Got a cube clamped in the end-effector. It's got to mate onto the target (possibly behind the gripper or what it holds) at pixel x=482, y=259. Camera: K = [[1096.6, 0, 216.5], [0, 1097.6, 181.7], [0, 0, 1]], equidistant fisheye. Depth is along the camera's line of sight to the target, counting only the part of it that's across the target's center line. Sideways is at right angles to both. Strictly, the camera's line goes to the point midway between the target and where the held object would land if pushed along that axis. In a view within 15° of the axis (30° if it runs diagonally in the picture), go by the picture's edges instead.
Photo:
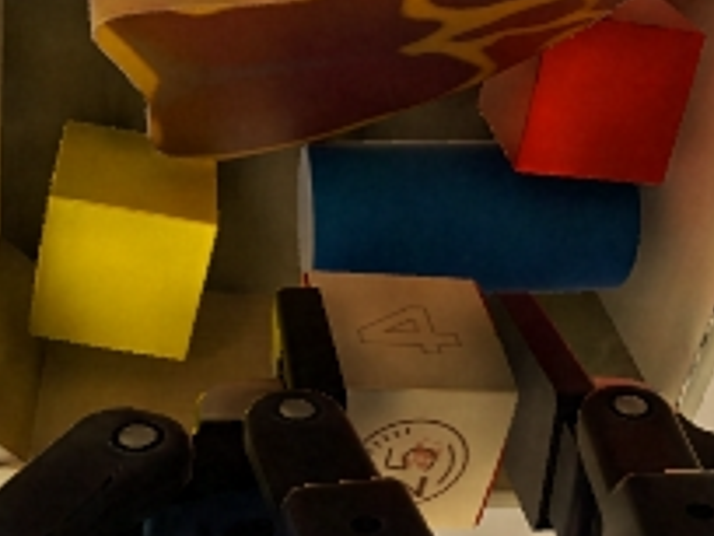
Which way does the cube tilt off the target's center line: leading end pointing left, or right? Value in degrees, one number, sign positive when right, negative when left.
0
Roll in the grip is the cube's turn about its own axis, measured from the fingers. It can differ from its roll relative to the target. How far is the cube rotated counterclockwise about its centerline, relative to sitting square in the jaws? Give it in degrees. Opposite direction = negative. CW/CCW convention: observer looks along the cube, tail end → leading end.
-5
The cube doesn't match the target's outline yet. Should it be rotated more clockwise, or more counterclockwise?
It should be rotated more counterclockwise.
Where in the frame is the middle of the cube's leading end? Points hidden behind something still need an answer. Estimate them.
[375, 343]
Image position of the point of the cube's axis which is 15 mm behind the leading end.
[389, 400]
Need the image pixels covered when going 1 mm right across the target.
5.6
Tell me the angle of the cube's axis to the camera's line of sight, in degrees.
39
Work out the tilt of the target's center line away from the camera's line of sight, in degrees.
35
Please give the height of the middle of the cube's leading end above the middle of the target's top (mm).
13
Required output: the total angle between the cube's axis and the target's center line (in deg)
2
